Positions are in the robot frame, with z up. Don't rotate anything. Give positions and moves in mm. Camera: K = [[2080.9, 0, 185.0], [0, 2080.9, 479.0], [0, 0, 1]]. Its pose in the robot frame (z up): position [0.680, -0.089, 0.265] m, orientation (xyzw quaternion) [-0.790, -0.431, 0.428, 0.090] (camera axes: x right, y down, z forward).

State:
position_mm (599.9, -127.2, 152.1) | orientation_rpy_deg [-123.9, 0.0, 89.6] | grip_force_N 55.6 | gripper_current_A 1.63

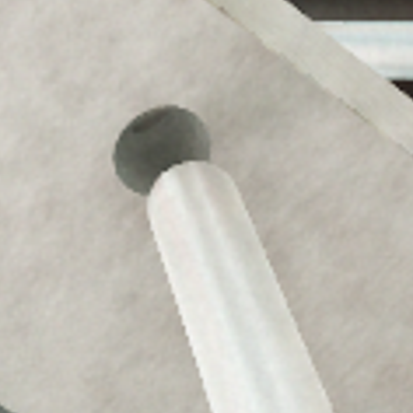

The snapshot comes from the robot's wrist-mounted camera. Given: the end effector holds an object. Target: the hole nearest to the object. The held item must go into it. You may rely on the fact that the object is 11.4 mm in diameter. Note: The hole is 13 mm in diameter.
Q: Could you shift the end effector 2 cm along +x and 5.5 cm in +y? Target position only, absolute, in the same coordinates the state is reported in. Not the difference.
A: (619.9, -72.2, 152.1)
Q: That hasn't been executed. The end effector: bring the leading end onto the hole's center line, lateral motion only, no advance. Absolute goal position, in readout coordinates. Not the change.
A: (599.9, -127.1, 153.7)
